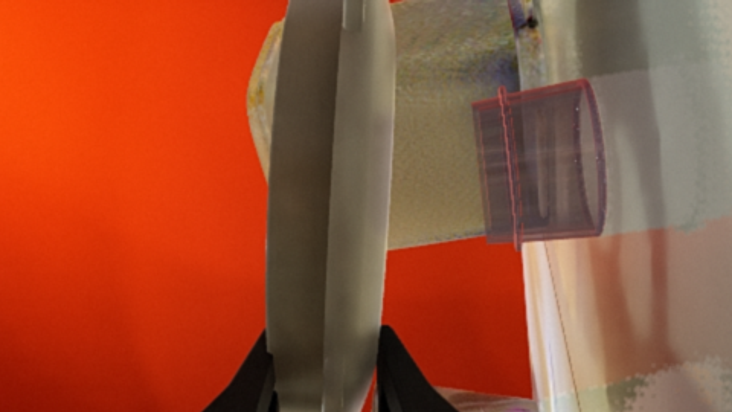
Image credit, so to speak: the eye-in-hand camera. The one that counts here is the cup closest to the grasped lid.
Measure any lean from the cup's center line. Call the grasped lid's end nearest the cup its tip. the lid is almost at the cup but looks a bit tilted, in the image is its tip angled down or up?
its tip is angled down.

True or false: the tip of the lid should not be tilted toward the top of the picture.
False

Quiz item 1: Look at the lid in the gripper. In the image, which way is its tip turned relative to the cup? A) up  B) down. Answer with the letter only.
B

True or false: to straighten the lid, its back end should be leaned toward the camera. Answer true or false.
false

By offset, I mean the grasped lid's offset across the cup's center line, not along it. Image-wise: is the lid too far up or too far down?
Too far down

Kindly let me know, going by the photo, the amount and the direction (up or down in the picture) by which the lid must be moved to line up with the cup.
Up, 5.6 mm
